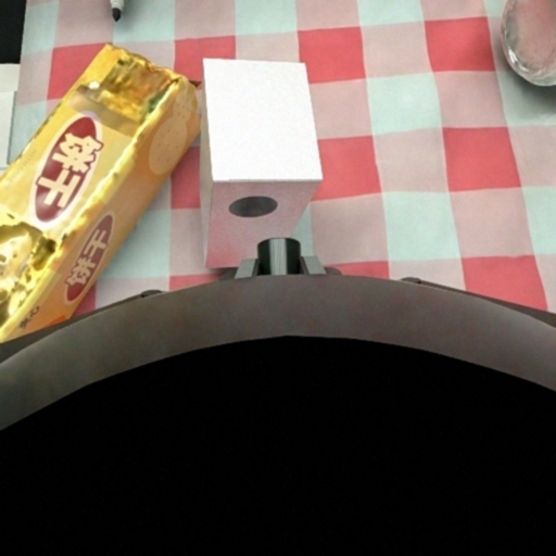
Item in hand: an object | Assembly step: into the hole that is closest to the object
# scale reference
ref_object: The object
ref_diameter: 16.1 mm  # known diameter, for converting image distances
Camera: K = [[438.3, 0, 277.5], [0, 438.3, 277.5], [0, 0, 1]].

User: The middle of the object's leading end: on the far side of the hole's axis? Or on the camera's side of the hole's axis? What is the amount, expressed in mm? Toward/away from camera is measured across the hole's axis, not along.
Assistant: 4 mm to the camera's side

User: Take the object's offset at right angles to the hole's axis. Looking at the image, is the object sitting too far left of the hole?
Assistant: No

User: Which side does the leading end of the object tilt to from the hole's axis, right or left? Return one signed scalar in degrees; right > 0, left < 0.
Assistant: +4
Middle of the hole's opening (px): (253, 207)
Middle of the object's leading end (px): (278, 244)
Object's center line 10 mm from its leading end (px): (280, 270)
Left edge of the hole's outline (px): (228, 210)
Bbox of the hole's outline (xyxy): [228, 196, 277, 217]
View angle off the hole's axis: 65 degrees
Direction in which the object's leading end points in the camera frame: [-0.05, -0.96, 0.27]
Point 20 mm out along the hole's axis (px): (258, 256)
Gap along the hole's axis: 18 mm
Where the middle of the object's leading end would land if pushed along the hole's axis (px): (273, 200)
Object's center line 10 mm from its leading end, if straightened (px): (281, 270)
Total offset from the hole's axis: 9 mm
